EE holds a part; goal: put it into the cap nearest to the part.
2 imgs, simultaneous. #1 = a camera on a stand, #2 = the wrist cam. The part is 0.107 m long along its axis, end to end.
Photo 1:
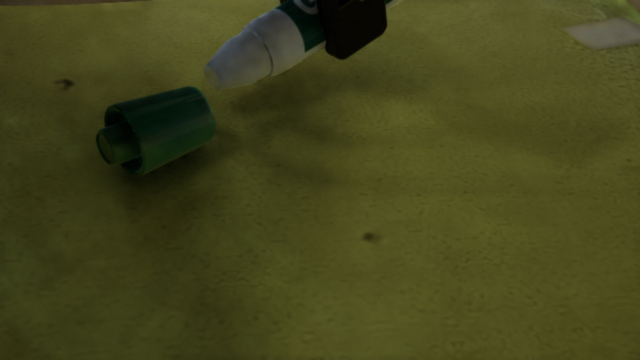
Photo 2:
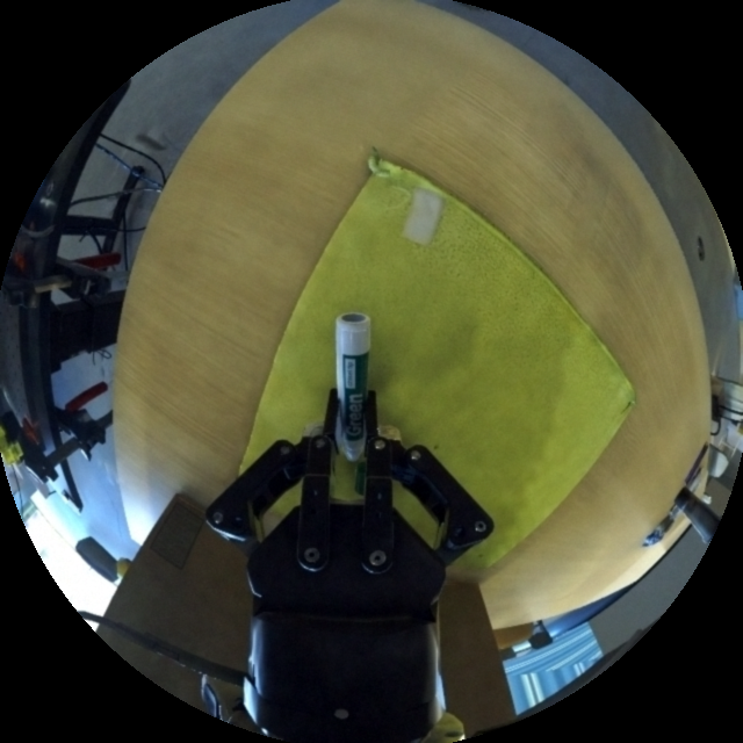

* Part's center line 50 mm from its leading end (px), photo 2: (352, 405)
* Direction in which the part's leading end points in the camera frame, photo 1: [-0.74, 0.52, -0.43]
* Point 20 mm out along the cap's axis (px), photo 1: (256, 93)
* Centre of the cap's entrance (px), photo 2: (366, 467)
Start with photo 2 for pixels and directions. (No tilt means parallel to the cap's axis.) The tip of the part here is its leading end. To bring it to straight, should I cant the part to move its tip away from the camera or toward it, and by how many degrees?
Tip toward the camera, 13°
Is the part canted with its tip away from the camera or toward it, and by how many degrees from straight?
Tip away from the camera, 13°
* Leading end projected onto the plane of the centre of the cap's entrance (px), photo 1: (176, 89)
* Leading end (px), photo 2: (352, 457)
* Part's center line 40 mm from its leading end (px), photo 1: (315, 19)
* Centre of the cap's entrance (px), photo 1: (198, 114)
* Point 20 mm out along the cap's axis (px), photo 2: (366, 447)
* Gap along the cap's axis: 11.9 mm
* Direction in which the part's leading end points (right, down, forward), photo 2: [-0.04, 0.85, 0.53]
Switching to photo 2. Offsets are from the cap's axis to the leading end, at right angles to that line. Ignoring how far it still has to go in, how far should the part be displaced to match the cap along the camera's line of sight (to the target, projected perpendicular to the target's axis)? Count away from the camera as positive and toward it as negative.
+2.2 mm
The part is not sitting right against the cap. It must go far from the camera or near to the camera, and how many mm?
Far from the camera, by 2.2 mm.
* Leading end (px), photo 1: (212, 78)
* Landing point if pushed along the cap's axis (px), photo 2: (352, 469)
